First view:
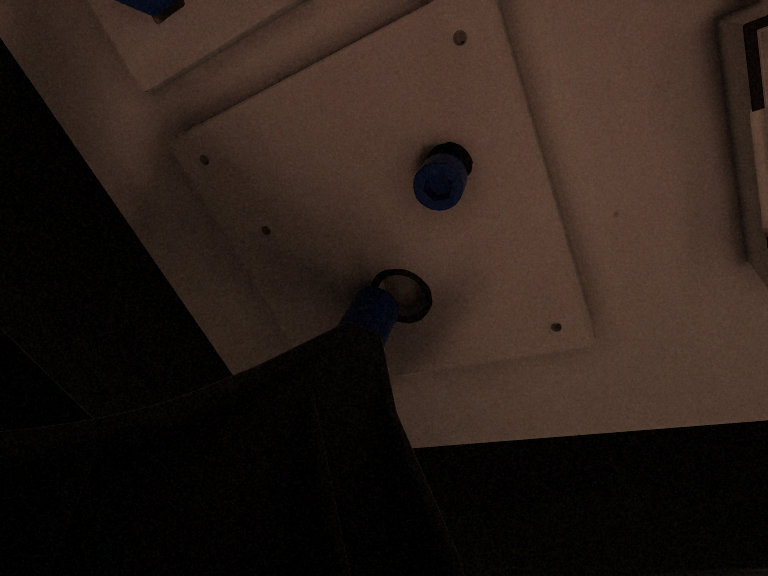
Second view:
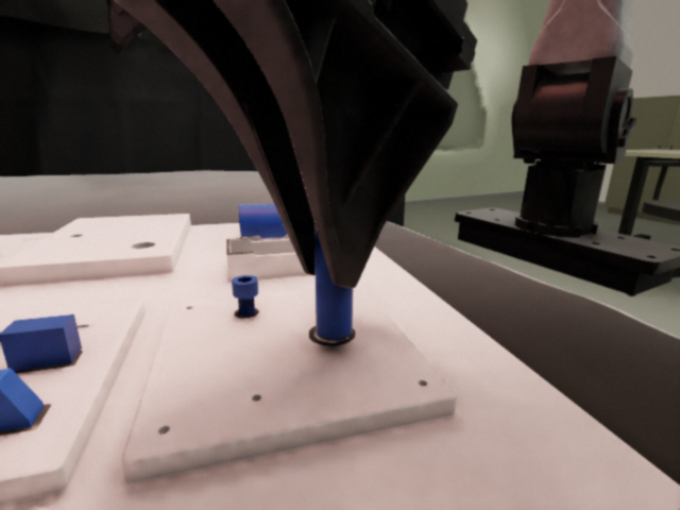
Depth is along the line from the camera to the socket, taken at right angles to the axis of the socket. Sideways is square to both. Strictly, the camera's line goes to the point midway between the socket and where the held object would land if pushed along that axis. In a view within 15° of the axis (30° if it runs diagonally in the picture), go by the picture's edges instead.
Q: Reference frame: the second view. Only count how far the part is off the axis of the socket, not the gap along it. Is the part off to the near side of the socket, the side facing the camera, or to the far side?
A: near
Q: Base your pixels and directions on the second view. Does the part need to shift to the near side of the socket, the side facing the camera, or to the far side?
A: far
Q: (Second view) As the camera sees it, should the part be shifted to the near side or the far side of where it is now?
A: the far side
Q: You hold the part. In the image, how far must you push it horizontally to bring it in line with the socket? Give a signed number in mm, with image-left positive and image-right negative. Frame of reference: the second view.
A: +1 mm
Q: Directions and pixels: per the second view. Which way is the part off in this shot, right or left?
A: It's off to the right.
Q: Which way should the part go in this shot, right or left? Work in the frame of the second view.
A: It should go left.
